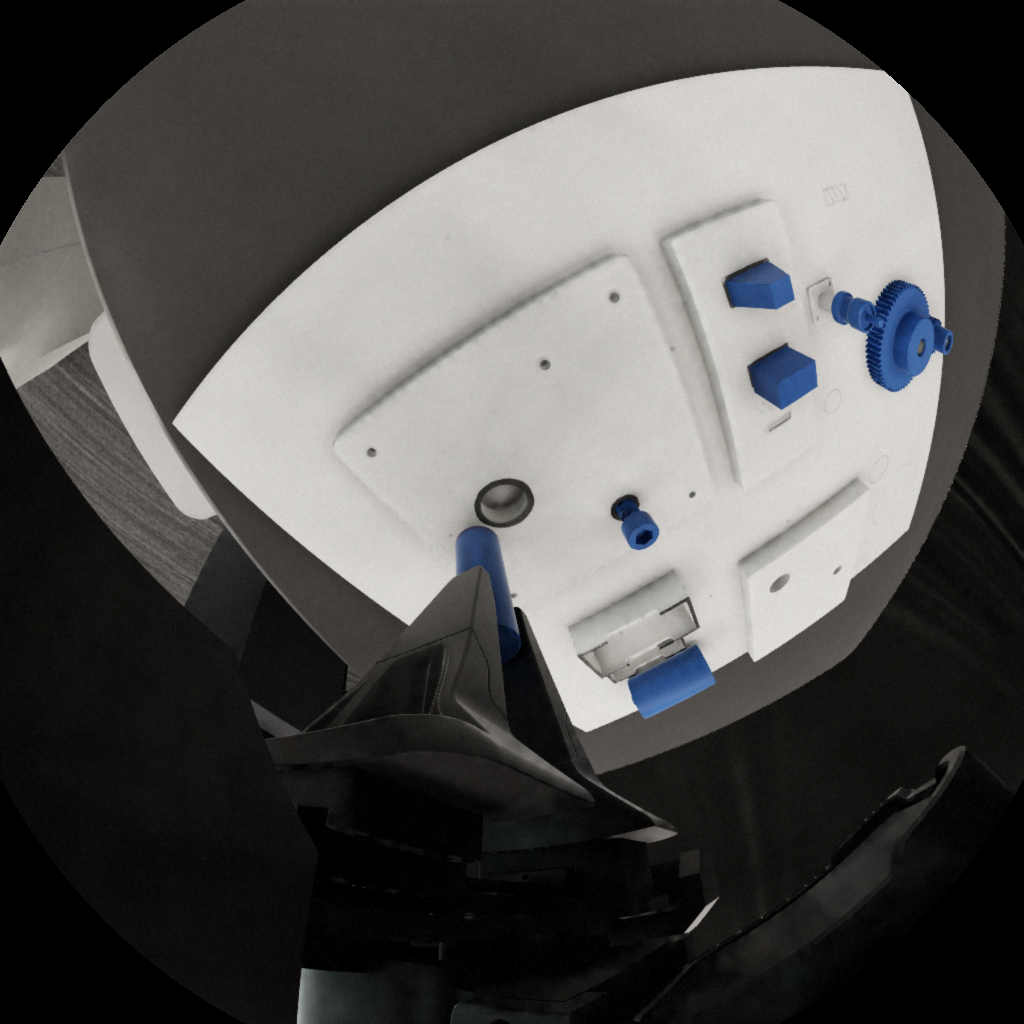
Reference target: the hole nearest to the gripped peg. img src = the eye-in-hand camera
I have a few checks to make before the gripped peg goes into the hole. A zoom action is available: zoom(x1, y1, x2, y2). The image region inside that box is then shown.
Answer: zoom(350, 400, 540, 590)
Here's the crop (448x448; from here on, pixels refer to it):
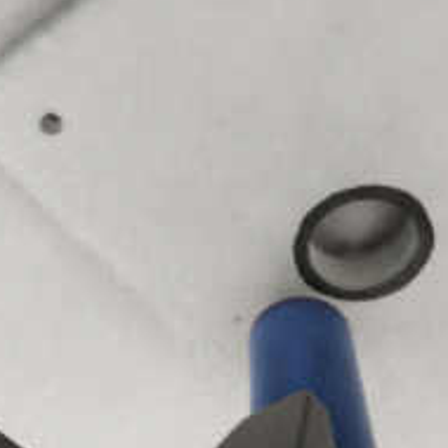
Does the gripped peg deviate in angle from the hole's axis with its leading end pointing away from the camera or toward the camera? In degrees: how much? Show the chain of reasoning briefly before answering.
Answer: Leading end at x=300, y=340
10 mm back along its center line: x=304, y=377
If it were straight, that would be at x=307, y=386
The difference has a component of 8.2 px toward the camera
At about 4.96 px/mm, that's 8.2 / 4.96 = 1.7 mm
Its back end leans asin(1.7 / 10) = 10° that way, so its leading end points away from the camera
Answer: 10° away
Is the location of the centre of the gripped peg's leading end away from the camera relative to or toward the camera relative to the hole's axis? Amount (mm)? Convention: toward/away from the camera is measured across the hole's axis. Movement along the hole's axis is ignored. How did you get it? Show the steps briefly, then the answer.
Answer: Leading end at x=300, y=340, hole at x=364, y=246
Gap along the axis ≈ 8.4 mm
Pushed straight in, it lands at x=294, y=305
Its miss has a component of 44.0 px away from the camera
Scale that way ≈ 5.02 px/mm
Offset = 44.0 / 5.02 = 8.8 mm
Answer: 8.8 mm away
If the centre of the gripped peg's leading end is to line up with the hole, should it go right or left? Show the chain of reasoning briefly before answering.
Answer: Leading end at x=300, y=340, hole at x=364, y=246
Gap along the axis ≈ 8.4 mm
Pushed straight in, it lands at x=294, y=305
Its miss has a component of 79.7 px left
Scale that way ≈ 6.4 px/mm
Offset = 79.7 / 6.4 = 12.5 mm
Answer: right
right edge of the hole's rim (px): x=419, y=235
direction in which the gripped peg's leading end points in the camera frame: [-0.14, -0.46, 0.87]
